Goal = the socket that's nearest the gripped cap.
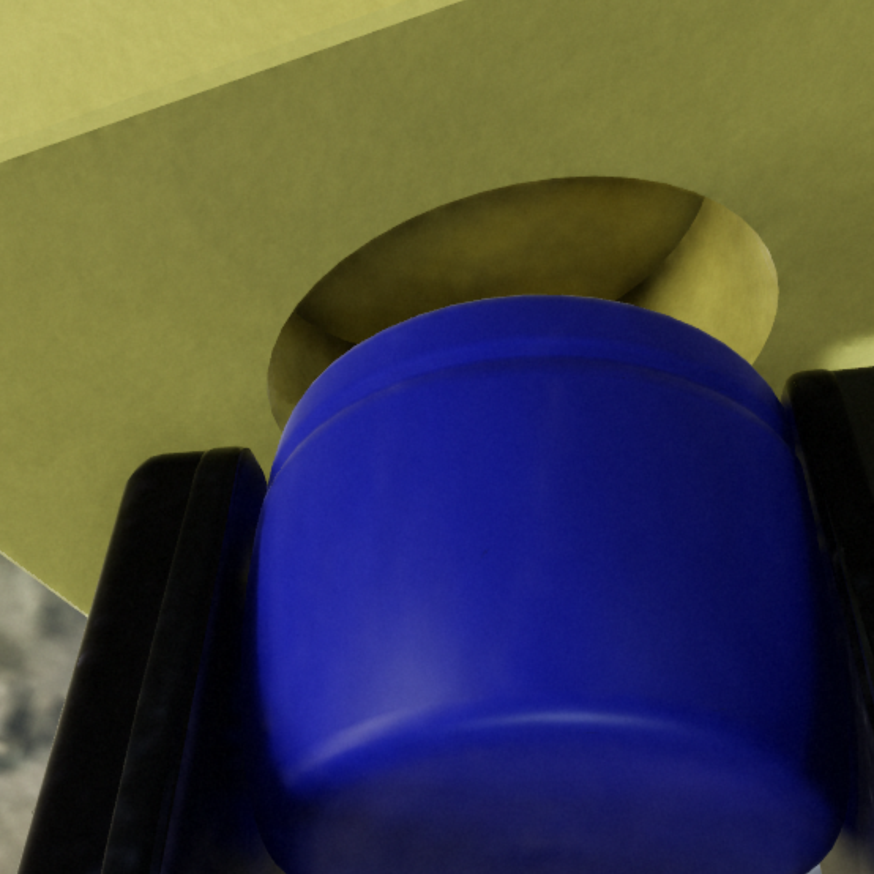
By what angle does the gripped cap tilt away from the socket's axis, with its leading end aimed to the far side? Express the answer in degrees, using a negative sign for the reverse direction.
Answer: 8

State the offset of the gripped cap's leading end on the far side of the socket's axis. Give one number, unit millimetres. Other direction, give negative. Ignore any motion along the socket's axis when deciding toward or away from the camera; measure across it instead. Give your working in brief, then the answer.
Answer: Leading end at x=533, y=456, socket at x=527, y=362
Gap along the axis ≈ 9.7 mm
Pushed straight in, it lands at x=500, y=329
Its miss has a component of 38.5 px to the near side
Scale that way ≈ 8.88 px/mm
Offset = 38.5 / 8.88 = 4.3 mm
Answer: -4.3

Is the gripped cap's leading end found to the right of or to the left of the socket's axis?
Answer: Left

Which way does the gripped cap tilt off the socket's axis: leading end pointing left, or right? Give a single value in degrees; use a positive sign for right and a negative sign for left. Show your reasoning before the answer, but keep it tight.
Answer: Leading end at x=533, y=456
20 mm back along its center line: x=546, y=783
If it were straight, that would be at x=622, y=790
The difference has a component of 69.7 px left
At about 20.23 px/mm, that's 69.7 / 20.23 = 3.4 mm
Its tail end leans asin(3.4 / 20) = 10° that way, so its leading end points right
Answer: 10
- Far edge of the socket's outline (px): x=559, y=484
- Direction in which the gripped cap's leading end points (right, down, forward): [0.00, -0.73, 0.68]
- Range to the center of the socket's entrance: 8.4 cm
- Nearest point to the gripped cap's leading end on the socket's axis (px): x=561, y=485
